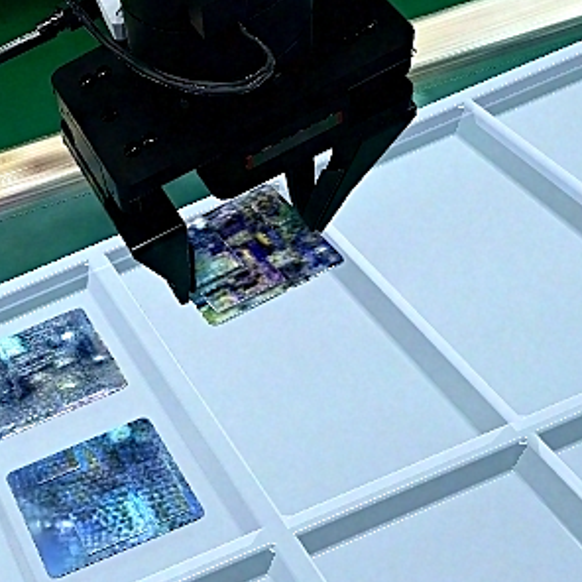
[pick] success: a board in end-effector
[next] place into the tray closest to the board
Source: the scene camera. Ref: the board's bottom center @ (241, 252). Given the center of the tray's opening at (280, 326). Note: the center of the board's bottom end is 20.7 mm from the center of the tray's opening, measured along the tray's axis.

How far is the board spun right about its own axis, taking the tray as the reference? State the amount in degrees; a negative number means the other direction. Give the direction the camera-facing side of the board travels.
-1

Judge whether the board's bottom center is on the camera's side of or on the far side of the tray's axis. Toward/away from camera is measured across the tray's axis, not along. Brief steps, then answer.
Bottom at (241, 252), tray at (280, 326)
Gap along the axis ≈ 20.7 mm
Pushed straight in, it lands at (242, 290)
Its miss has a component of 38.3 px away from the camera
Scale that way ≈ 1.65 px/mm
Offset = 38.3 / 1.65 = 23.2 mm
Final answer: far side

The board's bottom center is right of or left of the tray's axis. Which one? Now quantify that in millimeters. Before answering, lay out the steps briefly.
Bottom at (241, 252), tray at (280, 326)
Gap along the axis ≈ 20.7 mm
Pushed straight in, it lands at (242, 290)
Its miss has a component of 38.6 px left
Scale that way ≈ 2.43 px/mm
Offset = 38.6 / 2.43 = 15.9 mm
Final answer: 15.9 mm left

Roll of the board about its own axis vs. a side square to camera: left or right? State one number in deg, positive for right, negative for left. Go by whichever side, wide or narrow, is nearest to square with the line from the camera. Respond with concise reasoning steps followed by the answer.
Across its bottom, its midline runs from (178, 284) to (305, 220)
Square to the camera, that would run from (172, 269) to (313, 234)
So it's rolled about 20° right
Final answer: 20

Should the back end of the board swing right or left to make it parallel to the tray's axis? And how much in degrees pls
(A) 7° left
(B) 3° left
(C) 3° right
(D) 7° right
D

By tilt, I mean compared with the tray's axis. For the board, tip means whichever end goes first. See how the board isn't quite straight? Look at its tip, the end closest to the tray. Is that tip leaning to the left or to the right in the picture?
Right
